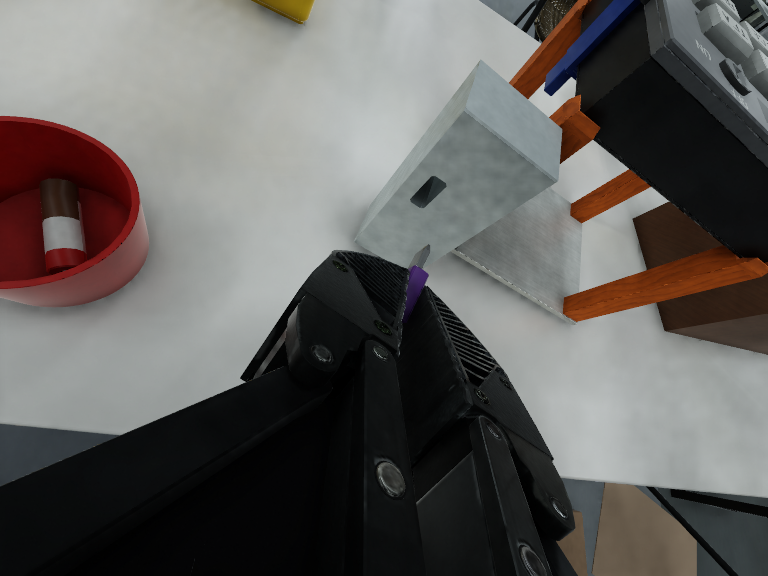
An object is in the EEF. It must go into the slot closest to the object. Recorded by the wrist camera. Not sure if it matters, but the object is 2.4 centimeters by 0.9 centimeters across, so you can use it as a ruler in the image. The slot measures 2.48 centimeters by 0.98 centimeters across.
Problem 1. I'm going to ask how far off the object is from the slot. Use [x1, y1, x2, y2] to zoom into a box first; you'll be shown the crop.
[350, 140, 540, 330]
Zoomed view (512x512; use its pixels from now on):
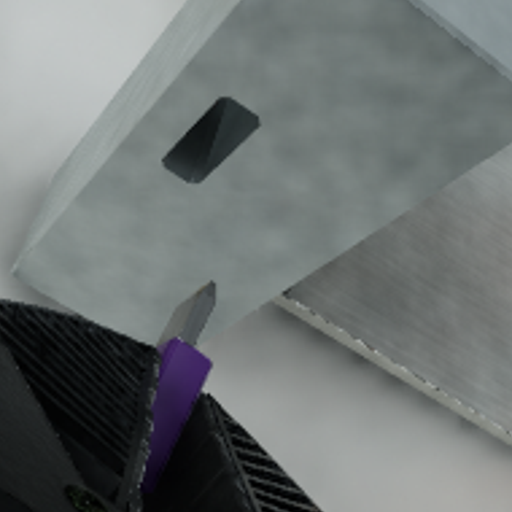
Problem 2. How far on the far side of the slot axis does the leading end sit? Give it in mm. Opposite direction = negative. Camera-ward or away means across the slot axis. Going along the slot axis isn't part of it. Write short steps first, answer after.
Leading end at (203, 288), slot at (208, 143)
Gap along the axis ≈ 32.8 mm
Pushed straight in, it lands at (243, 163)
Its miss has a component of 8.8 px away from the camera
Scale that way ≈ 3.65 px/mm
Offset = 8.8 / 3.65 = 2.4 mm
Final answer: +2.4
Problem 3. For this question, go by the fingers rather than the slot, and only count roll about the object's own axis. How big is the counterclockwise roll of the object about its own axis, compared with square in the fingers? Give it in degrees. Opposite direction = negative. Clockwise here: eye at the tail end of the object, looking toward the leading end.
-3
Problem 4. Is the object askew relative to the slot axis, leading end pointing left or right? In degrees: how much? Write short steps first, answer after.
Leading end at (203, 288)
20 mm back along its center line: (160, 373)
If it were straight, that would be at (176, 376)
The difference has a component of 16.0 px left
At about 5.67 px/mm, that's 16.0 / 5.67 = 2.8 mm
Its tail end leans asin(2.8 / 20) = 8° that way, so its leading end points right
Final answer: right, 8°
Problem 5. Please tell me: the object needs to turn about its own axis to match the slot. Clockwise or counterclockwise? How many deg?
clockwise, 1°
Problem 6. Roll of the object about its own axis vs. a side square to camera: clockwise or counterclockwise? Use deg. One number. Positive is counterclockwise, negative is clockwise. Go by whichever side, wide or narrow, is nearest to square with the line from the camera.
-17
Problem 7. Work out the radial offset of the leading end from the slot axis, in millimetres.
8.3 mm
